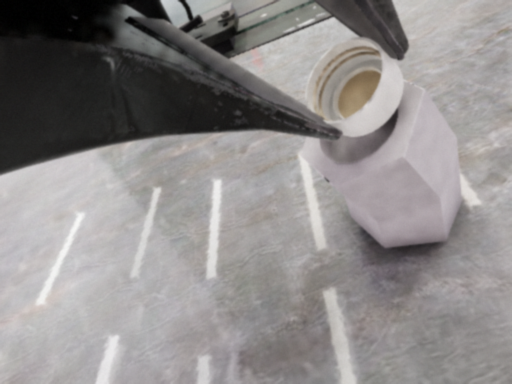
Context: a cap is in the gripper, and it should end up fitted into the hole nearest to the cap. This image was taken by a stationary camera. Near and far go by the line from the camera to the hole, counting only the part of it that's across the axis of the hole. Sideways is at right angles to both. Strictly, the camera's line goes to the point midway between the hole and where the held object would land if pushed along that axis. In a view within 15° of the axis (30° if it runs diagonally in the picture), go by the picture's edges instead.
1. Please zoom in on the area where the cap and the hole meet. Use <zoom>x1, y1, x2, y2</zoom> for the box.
<zoom>240, 30, 470, 260</zoom>
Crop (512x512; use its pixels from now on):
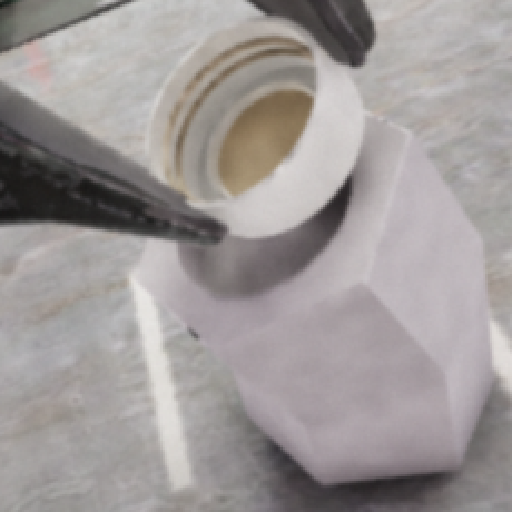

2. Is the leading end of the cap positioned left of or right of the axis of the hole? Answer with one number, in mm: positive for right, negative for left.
+8.0

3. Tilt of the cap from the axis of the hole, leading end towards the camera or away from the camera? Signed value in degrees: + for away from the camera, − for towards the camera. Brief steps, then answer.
Leading end at (275, 150)
10 mm back along its center line: (242, 124)
If it were straight, that would be at (243, 113)
The difference has a component of 5.6 px towards the camera
At about 4.36 px/mm, that's 5.6 / 4.36 = 1.3 mm
Its back end leans asin(1.3 / 10) = 7° that way, so its leading end points away from the camera
Answer: +7

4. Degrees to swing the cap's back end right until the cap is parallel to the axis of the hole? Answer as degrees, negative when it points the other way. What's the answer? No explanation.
+7

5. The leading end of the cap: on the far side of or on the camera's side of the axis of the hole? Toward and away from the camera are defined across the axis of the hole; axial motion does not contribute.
Far side

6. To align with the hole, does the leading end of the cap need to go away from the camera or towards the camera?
Towards
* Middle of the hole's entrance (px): (258, 211)
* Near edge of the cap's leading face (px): (330, 205)
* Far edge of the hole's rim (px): (217, 163)
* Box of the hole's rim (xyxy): [177, 129, 351, 296]
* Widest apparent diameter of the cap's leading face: 199 px
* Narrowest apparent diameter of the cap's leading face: 144 px
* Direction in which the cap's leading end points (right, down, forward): [0.69, 0.23, 0.69]
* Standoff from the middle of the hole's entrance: 4.4 mm
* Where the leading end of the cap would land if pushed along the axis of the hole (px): (289, 166)
